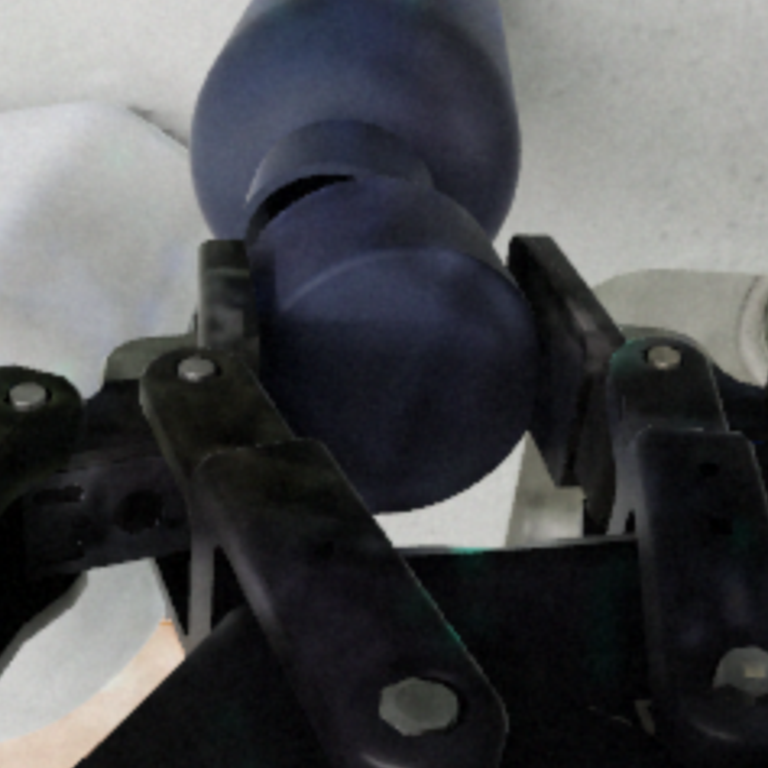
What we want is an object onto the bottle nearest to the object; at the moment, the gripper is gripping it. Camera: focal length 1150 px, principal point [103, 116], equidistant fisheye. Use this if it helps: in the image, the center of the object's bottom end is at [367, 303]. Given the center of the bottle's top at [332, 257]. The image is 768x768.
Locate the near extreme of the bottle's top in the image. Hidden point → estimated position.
[348, 163]
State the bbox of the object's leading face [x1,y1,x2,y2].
[232, 175, 498, 418]
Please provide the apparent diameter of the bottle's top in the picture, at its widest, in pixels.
204 px
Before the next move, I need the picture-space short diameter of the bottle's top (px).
179 px
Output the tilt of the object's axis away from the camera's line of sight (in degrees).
28°
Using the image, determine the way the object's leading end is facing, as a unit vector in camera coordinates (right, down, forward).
[0.06, -0.29, 0.96]
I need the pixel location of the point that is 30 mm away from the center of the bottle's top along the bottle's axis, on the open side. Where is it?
[312, 347]
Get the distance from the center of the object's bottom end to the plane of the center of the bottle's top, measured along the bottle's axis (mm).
25.0 mm
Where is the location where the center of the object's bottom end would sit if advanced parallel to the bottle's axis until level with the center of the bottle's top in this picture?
[377, 231]
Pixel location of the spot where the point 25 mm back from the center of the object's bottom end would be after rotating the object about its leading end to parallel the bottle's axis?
[352, 394]
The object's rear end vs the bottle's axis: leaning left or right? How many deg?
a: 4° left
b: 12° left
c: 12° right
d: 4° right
c
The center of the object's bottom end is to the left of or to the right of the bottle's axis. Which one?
right
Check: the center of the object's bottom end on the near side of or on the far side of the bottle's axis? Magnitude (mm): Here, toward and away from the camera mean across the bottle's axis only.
near side, 6.6 mm
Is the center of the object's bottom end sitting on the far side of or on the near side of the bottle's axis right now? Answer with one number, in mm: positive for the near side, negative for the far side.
6.6
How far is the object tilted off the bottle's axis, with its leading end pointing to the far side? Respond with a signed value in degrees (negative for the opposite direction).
6
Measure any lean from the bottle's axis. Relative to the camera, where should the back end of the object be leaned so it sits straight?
Away from the camera
